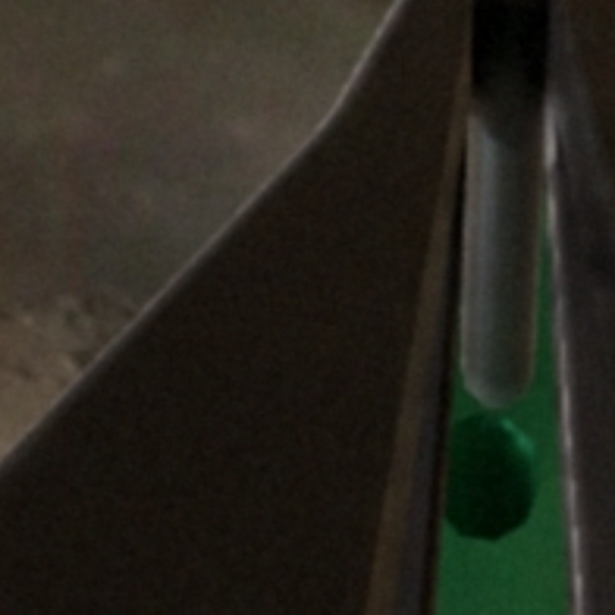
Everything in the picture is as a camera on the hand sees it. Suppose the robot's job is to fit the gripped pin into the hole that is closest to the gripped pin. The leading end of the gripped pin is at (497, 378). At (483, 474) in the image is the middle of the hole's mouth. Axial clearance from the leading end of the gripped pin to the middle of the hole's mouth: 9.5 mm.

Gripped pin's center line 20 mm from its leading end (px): (502, 237)
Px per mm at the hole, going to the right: 9.8
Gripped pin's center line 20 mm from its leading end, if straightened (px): (504, 233)
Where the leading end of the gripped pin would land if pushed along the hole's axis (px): (494, 442)

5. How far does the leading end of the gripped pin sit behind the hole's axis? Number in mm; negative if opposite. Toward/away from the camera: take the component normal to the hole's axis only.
3.1

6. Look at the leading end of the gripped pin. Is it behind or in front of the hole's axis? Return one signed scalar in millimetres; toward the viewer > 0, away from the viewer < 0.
-3.1

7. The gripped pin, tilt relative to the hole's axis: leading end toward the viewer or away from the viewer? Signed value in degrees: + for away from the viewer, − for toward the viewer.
1
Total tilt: 1°
